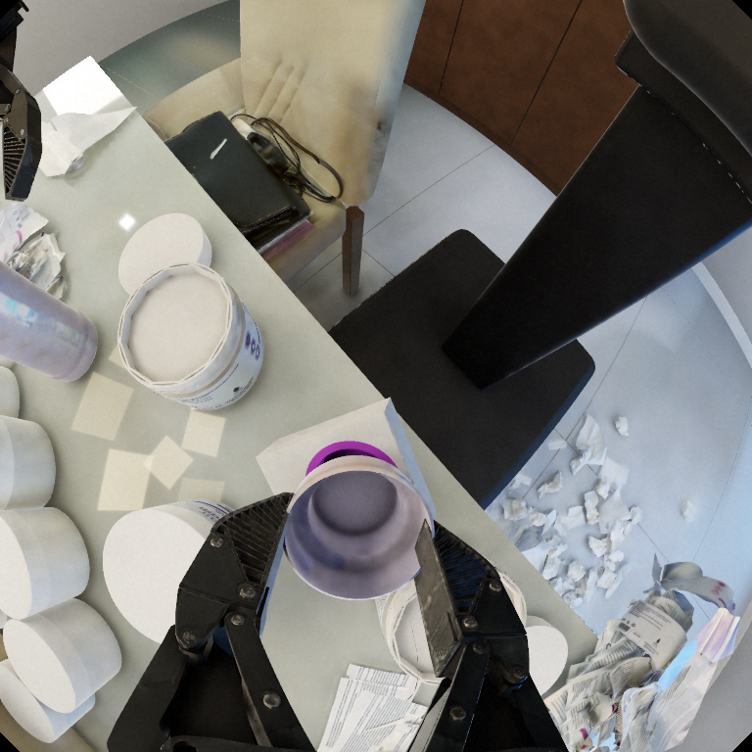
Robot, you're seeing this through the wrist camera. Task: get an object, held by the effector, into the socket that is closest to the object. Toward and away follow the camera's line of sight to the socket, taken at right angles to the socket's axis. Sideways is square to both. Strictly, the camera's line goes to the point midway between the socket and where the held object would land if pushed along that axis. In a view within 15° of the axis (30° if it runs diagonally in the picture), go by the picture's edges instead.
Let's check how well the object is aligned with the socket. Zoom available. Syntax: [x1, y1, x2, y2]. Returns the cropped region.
[250, 420, 430, 600]
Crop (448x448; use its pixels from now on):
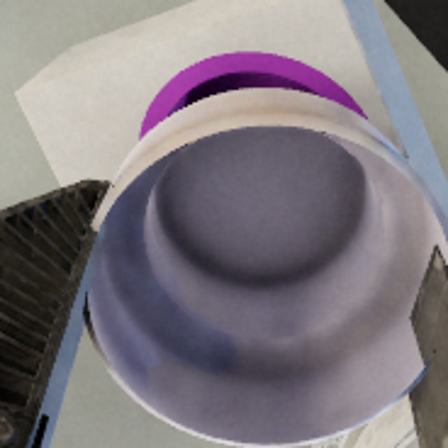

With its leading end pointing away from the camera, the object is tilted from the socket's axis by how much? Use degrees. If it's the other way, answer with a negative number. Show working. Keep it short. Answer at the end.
Leading end at (260, 189)
50 mm back along its center line: (269, 283)
If it were straight, that would be at (208, 318)
The difference has a component of 48.9 px toward the camera
At about 4.48 px/mm, that's 48.9 / 4.48 = 10.9 mm
Its back end leans asin(10.9 / 50) = 13° that way, so its leading end points away from the camera
Answer: 13

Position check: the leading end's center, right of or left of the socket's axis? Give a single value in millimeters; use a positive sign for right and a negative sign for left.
2.4

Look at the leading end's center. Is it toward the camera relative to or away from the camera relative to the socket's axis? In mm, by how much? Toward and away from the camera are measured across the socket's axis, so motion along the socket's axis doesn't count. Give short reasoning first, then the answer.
Leading end at (260, 189), socket at (257, 168)
Gap along the axis ≈ 5.3 mm
Pushed straight in, it lands at (264, 179)
Its miss has a component of 7.5 px away from the camera
Scale that way ≈ 3.77 px/mm
Offset = 7.5 / 3.77 = 2.0 mm
Answer: Away, 2.0 mm

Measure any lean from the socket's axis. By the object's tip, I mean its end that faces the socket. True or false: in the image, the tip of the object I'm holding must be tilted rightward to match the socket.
True
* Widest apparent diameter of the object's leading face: 201 px
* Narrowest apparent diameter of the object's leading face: 185 px
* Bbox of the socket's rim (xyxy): [157, 71, 361, 255]
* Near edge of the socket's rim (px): (293, 80)
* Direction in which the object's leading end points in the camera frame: [-0.09, 0.00, 1.00]
